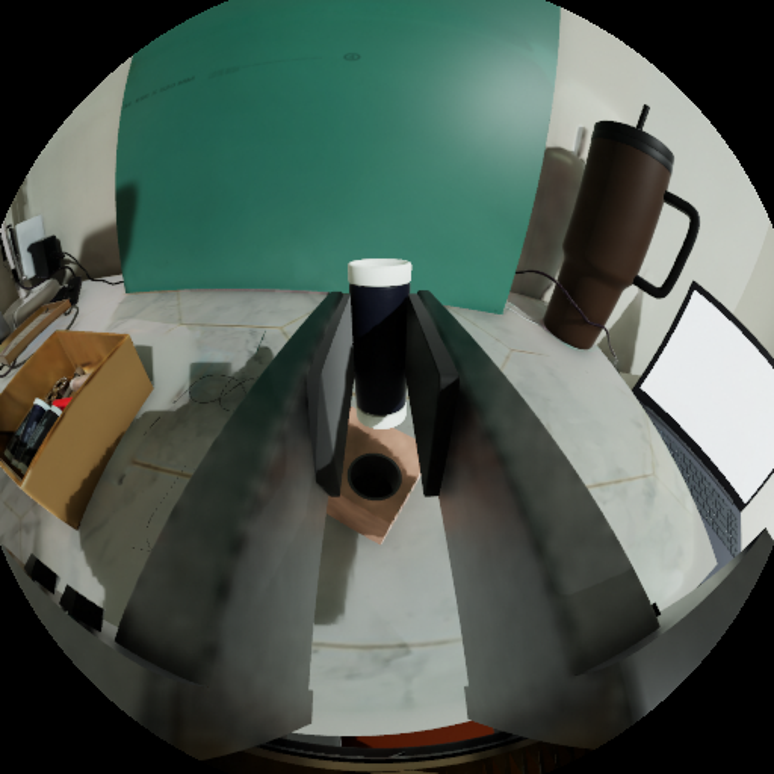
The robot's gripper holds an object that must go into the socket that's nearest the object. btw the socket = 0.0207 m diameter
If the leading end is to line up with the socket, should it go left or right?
right
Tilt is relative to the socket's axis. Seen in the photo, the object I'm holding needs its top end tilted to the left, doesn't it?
No
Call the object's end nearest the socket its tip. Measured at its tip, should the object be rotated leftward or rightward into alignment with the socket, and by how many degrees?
Leftward, 9.3°
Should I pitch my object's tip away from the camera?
Yes.
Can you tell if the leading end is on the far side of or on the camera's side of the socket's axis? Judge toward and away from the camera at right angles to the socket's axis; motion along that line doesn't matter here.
far side
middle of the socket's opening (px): (374, 475)
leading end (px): (381, 414)
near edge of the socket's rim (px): (370, 497)
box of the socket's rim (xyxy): [350, 455, 398, 497]
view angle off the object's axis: 52.4°
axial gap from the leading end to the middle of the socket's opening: 24.7 mm
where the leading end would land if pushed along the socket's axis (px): (374, 449)
